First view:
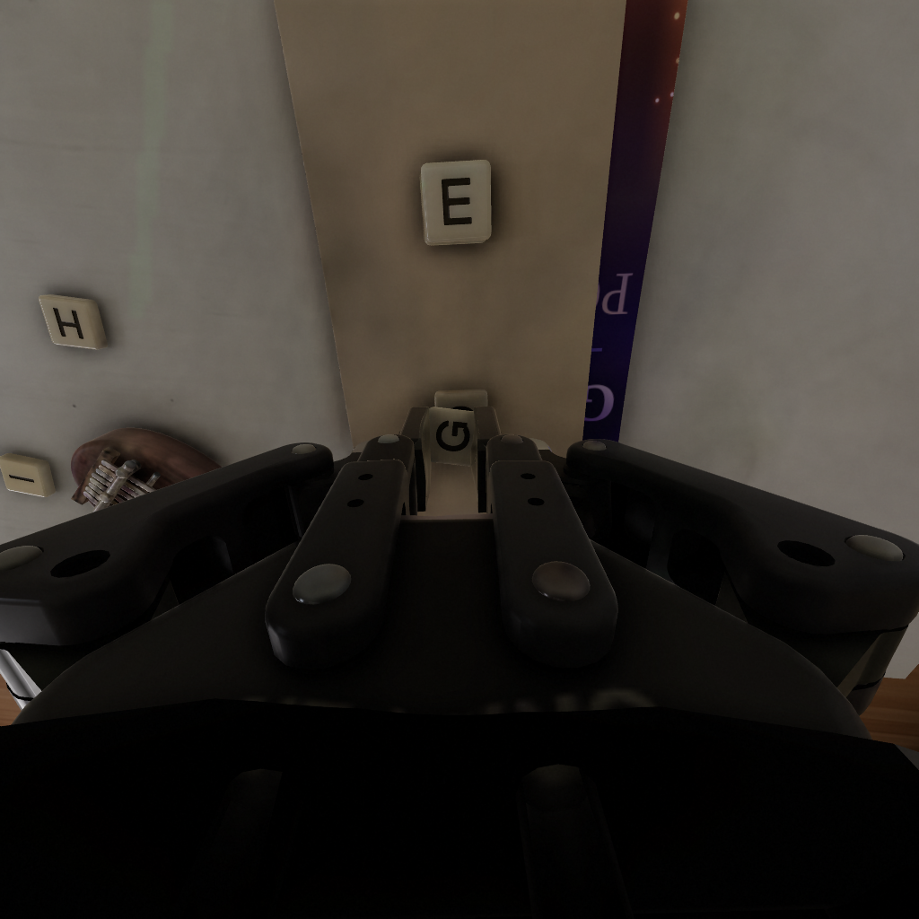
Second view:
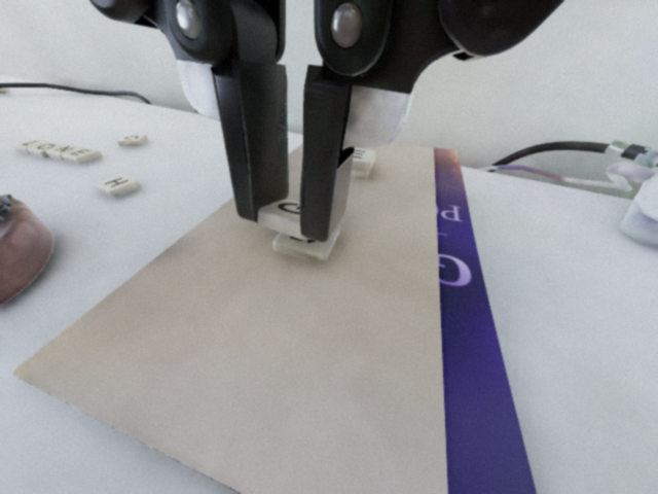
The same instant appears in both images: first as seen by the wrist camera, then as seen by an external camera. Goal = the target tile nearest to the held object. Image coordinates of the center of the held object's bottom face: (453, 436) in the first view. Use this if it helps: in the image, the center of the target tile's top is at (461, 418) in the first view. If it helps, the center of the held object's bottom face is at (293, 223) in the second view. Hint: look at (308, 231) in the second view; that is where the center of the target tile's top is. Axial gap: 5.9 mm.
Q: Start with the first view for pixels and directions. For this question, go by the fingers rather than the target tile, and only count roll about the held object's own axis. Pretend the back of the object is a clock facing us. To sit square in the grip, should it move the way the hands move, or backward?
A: It should move backward, 8°.
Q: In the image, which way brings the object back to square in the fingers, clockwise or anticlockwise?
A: anticlockwise
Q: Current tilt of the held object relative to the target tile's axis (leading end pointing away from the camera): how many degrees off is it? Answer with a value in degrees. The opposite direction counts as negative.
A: +19
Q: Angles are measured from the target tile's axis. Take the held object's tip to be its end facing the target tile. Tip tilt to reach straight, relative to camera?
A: 19° toward the camera.
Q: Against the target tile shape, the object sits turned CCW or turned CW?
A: CW
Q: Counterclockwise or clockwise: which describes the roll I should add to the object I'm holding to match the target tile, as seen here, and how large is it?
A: Counterclockwise, 8°.
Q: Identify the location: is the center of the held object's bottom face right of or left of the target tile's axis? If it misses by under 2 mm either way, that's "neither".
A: left
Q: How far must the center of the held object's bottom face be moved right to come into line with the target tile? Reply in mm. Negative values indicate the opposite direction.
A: +3
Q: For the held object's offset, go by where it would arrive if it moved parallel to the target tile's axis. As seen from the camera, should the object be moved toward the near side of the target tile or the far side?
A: near
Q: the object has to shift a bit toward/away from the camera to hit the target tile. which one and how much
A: toward, 5 mm
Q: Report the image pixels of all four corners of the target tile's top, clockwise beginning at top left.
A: (433, 393), (487, 392), (488, 442), (436, 443)
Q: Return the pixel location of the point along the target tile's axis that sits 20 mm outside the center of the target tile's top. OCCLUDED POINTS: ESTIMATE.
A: (460, 440)
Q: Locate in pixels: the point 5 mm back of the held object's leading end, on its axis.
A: (453, 437)
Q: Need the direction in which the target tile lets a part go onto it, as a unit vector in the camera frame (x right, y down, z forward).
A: [0.02, -0.45, 0.89]
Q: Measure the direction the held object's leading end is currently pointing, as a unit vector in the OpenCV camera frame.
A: [0.00, -0.14, 0.99]
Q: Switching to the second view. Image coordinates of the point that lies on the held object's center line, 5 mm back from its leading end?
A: (295, 209)
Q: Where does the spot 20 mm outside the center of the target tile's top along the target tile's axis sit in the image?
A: (306, 179)
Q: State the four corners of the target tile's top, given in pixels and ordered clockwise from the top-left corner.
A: (294, 212), (341, 222), (324, 256), (270, 242)
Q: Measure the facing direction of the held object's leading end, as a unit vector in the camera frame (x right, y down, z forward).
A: [-0.17, 0.90, 0.41]
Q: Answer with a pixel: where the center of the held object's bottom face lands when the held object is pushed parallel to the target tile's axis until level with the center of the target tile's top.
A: (295, 237)
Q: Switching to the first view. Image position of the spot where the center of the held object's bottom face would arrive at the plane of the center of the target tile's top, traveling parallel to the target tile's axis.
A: (453, 429)
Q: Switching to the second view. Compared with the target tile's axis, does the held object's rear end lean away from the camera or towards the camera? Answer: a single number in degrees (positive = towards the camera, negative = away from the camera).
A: -16
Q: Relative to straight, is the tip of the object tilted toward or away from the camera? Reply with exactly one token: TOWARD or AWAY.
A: TOWARD
